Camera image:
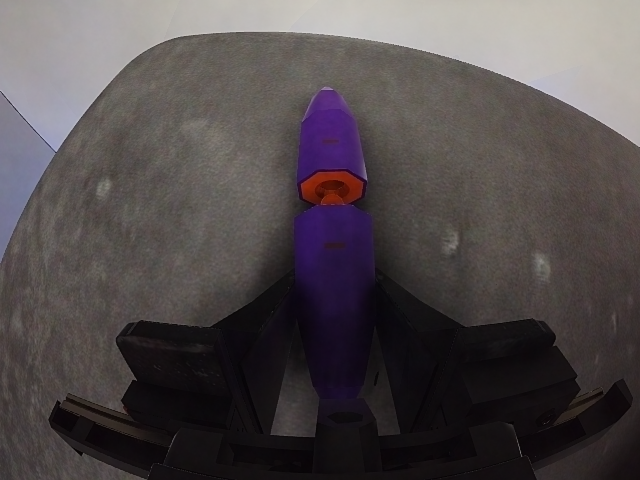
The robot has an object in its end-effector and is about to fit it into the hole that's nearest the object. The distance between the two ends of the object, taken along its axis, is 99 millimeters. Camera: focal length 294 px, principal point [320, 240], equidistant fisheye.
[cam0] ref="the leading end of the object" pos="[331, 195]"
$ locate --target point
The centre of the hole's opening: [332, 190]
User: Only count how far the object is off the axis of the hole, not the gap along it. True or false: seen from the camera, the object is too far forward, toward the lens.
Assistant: True

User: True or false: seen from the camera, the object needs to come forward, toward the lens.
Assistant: False

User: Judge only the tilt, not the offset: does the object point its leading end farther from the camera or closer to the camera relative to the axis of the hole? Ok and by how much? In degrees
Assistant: 0°

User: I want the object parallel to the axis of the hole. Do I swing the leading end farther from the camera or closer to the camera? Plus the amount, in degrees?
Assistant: 0°

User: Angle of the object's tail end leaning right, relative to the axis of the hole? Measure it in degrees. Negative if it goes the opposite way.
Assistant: 0

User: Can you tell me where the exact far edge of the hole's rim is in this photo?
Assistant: [332, 199]

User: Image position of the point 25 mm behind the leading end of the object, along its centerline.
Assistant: [333, 243]

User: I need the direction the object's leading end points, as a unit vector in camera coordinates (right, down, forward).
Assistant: [-0.02, -0.91, 0.41]

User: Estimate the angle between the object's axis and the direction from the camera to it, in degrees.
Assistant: 57

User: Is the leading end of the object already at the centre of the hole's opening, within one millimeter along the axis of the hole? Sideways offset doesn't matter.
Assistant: No

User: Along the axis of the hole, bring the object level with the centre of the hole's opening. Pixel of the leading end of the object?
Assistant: [331, 188]

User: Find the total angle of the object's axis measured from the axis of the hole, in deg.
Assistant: 0
